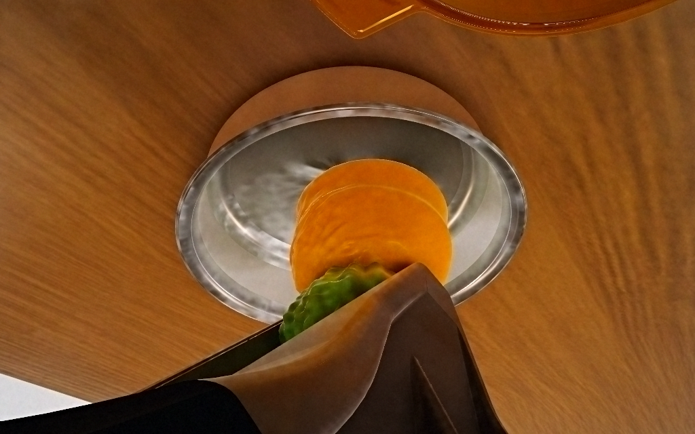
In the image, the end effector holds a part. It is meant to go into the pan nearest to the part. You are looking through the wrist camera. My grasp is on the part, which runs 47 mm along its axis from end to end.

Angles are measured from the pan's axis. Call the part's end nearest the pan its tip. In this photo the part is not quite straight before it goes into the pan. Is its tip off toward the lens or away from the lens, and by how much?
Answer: Away from the lens, 6°
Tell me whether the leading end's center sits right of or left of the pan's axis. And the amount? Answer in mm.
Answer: right, 5.5 mm
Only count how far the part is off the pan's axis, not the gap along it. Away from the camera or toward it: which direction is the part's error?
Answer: Toward the camera.
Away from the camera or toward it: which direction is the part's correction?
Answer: Away from the camera.
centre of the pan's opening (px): (353, 249)
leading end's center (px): (370, 217)
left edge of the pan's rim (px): (193, 265)
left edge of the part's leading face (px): (296, 221)
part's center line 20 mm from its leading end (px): (371, 279)
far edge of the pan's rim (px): (363, 329)
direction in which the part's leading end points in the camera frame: [0.03, -0.68, 0.74]
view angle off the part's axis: 43 degrees
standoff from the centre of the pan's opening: 3.8 mm
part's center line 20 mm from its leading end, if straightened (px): (378, 283)
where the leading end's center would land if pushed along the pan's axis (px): (369, 207)
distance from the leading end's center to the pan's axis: 17.6 mm
